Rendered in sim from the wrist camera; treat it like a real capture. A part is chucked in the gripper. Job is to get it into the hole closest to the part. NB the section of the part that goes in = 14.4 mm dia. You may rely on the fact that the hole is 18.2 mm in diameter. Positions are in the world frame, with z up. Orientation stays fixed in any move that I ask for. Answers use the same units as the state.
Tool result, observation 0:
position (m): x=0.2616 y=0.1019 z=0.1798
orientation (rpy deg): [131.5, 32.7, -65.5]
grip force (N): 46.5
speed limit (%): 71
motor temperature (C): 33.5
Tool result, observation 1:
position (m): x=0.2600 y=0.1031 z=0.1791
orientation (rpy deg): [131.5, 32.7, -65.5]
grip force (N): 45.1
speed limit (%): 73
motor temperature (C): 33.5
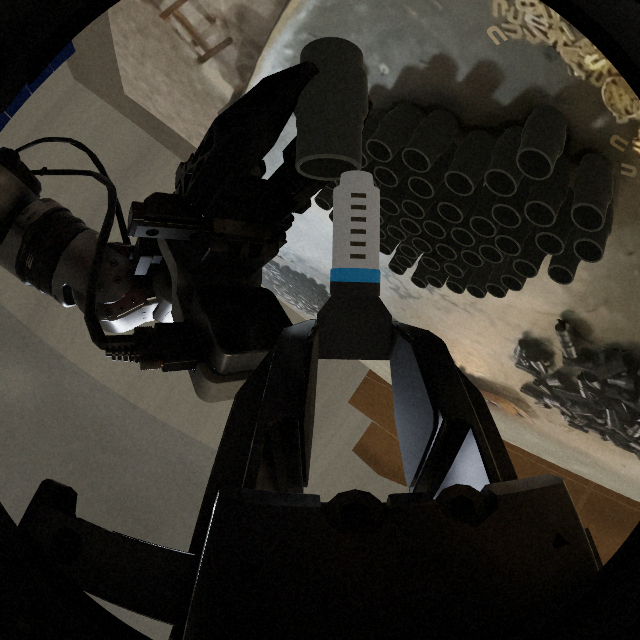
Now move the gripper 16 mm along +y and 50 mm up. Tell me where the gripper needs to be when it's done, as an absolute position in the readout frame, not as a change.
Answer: x=0.2600 y=0.1191 z=0.2291
